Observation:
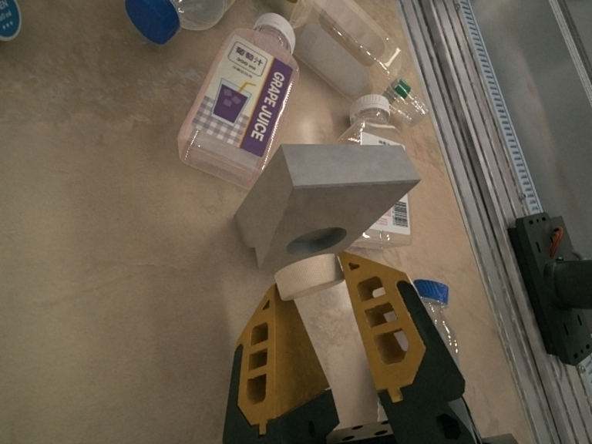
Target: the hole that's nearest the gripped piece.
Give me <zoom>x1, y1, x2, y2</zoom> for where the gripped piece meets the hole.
<zoom>180, 170, 370, 360</zoom>
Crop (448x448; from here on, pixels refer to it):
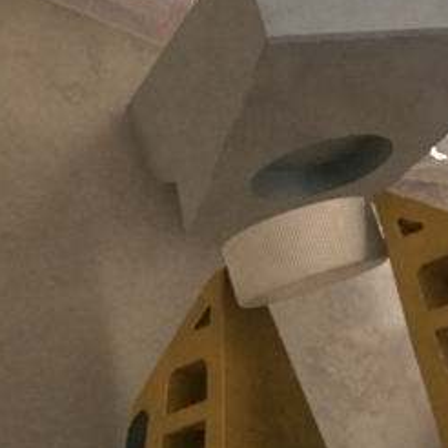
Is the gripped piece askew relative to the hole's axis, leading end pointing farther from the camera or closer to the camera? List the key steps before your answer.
If it were straight, the gripped piece would be seen about 75° from end-on
It's seen about 79° from end-on
Its rear end leans 79 - 75 = 4° farther from the camera, so its leading end points closer to the camera
Answer: closer
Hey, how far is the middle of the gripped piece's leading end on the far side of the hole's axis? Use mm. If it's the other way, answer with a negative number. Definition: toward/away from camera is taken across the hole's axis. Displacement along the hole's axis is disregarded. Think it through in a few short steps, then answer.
Leading end at [297, 226], hole at [322, 170]
Gap along the axis ≈ 12.3 mm
Pushed straight in, it lands at [283, 178]
Its miss has a component of 2.7 px closer to the camera
Scale that way ≈ 1.38 px/mm
Offset = 2.7 / 1.38 = 2.0 mm
Answer: -2.0
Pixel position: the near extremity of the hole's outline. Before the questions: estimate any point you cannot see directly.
[316, 142]
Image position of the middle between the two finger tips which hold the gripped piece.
[305, 235]
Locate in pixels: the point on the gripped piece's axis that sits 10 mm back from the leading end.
[310, 268]
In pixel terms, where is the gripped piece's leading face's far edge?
[302, 239]
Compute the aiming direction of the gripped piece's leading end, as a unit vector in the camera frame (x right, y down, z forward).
[-0.29, -0.88, 0.37]
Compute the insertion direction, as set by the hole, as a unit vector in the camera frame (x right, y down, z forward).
[-0.25, -0.87, 0.43]
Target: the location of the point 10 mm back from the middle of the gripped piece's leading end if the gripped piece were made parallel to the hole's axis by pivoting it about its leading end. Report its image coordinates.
[308, 268]
